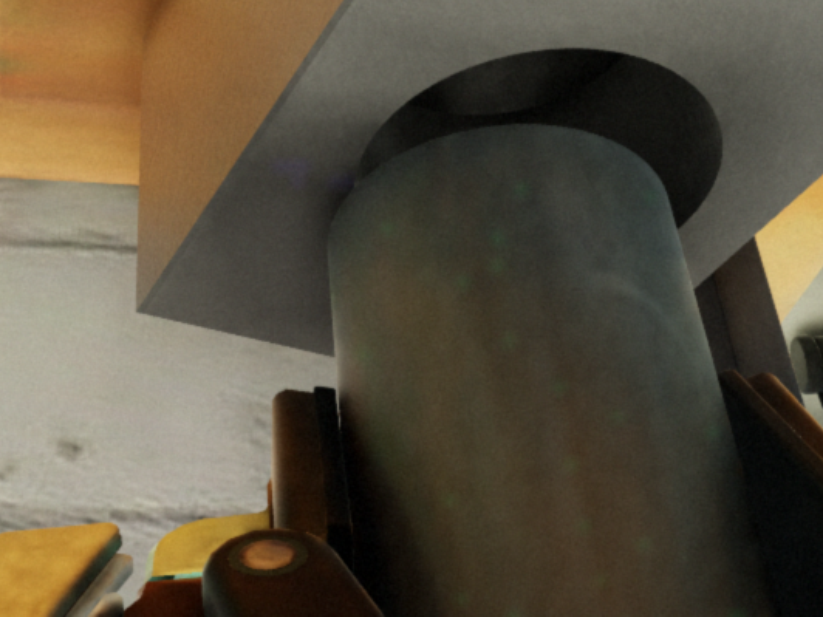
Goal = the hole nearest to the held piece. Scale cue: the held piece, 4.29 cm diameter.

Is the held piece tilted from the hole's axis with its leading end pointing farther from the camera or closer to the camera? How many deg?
closer, 1 degree
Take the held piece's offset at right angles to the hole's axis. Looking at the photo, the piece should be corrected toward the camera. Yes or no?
Yes
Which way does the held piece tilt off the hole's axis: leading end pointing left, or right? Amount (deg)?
right, 1 degree
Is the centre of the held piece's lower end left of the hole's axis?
yes
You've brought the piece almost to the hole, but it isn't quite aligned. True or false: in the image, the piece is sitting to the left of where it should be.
True
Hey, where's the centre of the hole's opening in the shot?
(536, 180)
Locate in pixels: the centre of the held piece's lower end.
(496, 235)
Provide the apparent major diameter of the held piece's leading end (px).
343 px
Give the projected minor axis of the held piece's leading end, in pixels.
204 px
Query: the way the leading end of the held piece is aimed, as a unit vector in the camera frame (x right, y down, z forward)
[-0.04, -0.77, 0.64]
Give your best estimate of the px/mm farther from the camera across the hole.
5.2
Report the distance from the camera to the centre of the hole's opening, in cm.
17.6 cm
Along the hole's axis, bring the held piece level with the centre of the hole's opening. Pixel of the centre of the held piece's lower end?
(494, 224)
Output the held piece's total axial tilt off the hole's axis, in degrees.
1 degree
